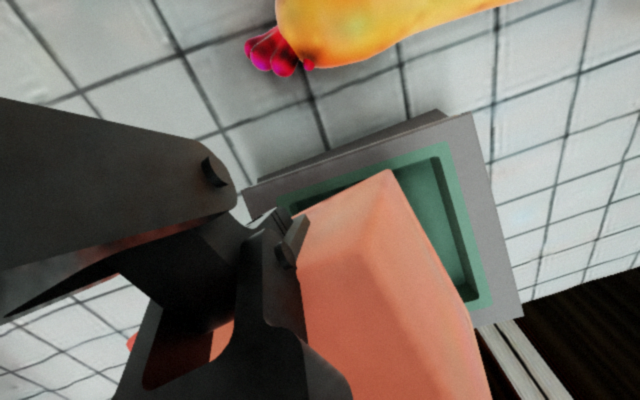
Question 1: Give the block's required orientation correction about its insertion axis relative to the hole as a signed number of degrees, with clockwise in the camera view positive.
11°

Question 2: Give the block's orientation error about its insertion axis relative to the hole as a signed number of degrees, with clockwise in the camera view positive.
-11°

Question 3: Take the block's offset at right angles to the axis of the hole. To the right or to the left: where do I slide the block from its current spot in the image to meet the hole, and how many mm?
To the right, 14.4 mm

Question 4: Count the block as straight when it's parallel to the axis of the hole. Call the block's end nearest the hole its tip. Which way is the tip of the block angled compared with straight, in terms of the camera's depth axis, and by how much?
Toward the camera, 4°

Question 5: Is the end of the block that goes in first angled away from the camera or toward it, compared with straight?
toward

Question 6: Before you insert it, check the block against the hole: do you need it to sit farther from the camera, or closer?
Closer

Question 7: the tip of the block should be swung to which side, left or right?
left

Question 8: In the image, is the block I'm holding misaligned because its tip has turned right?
Yes

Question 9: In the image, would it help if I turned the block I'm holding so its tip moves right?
No
